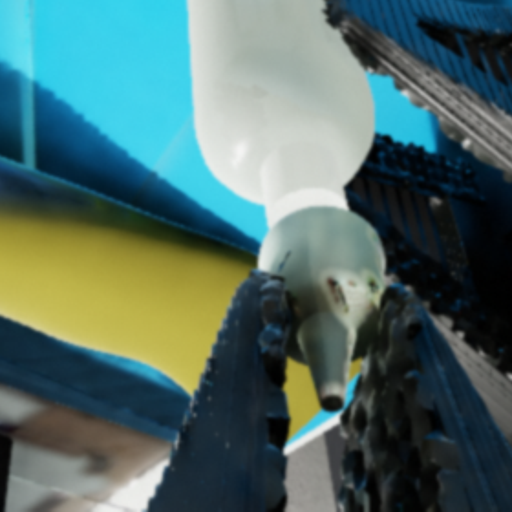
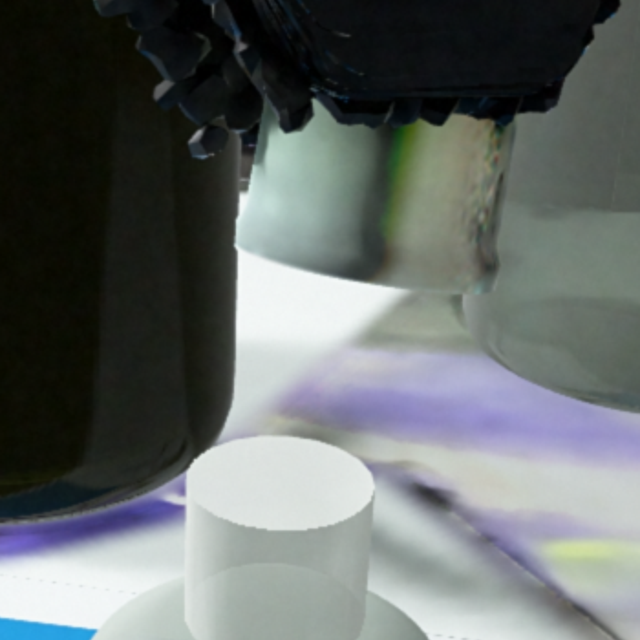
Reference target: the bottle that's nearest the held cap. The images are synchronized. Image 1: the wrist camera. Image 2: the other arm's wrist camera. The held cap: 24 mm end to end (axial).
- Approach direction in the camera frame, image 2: [-0.02, 0.90, 0.43]
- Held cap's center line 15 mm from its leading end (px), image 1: [327, 342]
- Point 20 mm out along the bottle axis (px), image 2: [294, 139]
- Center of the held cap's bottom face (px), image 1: [321, 258]
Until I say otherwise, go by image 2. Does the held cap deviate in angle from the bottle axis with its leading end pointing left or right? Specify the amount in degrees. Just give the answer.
Left, 6°
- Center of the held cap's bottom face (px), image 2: [364, 265]
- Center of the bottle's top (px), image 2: [280, 480]
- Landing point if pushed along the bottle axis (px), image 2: [352, 454]
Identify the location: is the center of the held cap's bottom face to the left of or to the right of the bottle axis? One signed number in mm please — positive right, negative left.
4.1
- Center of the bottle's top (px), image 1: [308, 217]
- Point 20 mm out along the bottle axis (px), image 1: [331, 340]
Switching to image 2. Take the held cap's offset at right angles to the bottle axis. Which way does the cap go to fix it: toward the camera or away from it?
Toward the camera, 3.5 mm.
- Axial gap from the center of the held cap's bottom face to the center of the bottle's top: 12.0 mm
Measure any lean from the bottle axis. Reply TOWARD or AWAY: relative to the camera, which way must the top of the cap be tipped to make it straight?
TOWARD
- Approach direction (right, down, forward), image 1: [-0.16, -0.72, 0.68]
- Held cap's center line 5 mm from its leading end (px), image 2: [380, 176]
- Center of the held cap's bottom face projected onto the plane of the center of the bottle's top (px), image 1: [308, 188]
